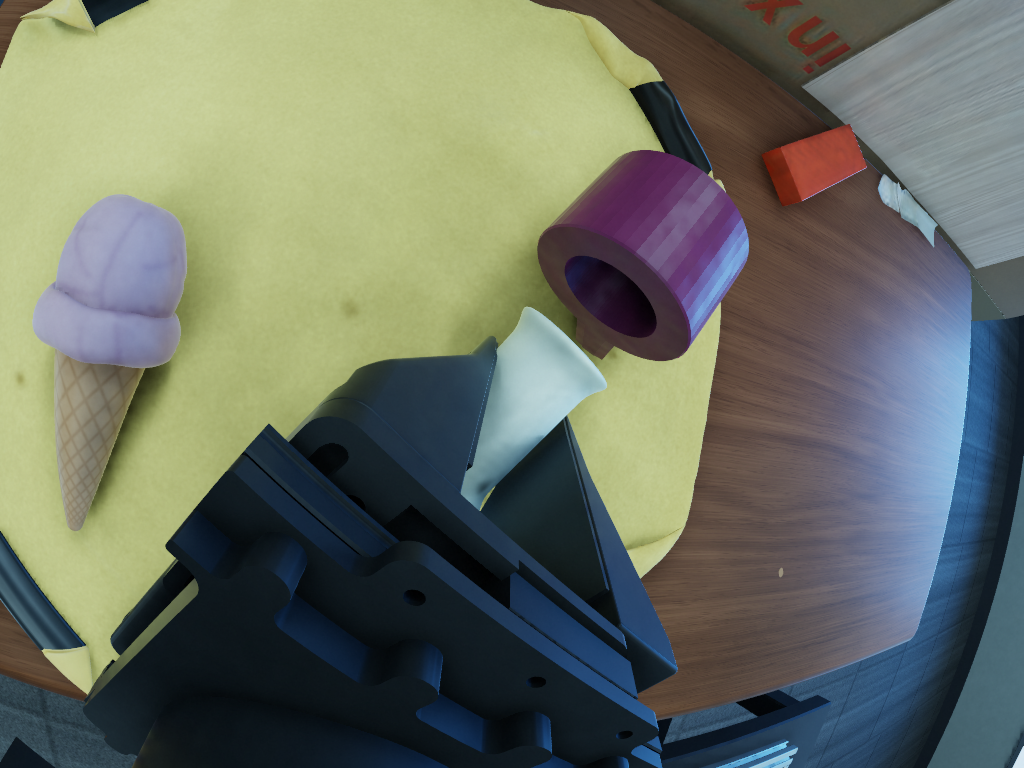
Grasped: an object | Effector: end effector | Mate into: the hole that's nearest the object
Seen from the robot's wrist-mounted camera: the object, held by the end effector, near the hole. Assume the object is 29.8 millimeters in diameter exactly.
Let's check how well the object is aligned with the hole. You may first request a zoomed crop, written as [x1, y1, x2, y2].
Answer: [470, 170, 810, 510]
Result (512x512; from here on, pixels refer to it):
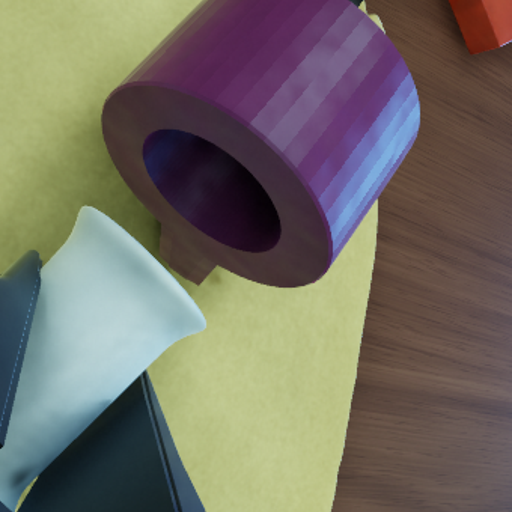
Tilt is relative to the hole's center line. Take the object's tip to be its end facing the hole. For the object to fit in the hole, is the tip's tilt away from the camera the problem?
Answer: No
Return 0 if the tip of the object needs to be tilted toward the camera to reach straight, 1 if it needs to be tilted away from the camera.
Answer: 1
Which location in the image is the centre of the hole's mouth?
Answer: [209, 193]
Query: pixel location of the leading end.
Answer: [146, 264]
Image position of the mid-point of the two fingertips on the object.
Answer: [69, 334]
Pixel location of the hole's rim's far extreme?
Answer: [186, 220]
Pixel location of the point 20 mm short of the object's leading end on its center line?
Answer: [65, 346]
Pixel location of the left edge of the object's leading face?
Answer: [85, 204]
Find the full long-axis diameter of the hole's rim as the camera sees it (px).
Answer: 168
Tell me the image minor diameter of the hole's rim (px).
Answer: 78
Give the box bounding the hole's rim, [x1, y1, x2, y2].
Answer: [142, 129, 280, 252]
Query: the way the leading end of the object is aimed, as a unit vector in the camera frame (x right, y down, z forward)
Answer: [0.70, -0.71, -0.01]
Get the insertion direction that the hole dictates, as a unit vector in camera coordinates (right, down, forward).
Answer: [0.63, -0.74, 0.24]
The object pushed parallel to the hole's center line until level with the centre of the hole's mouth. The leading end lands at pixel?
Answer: [207, 191]
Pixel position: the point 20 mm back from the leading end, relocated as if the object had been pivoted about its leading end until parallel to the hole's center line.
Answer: [74, 350]
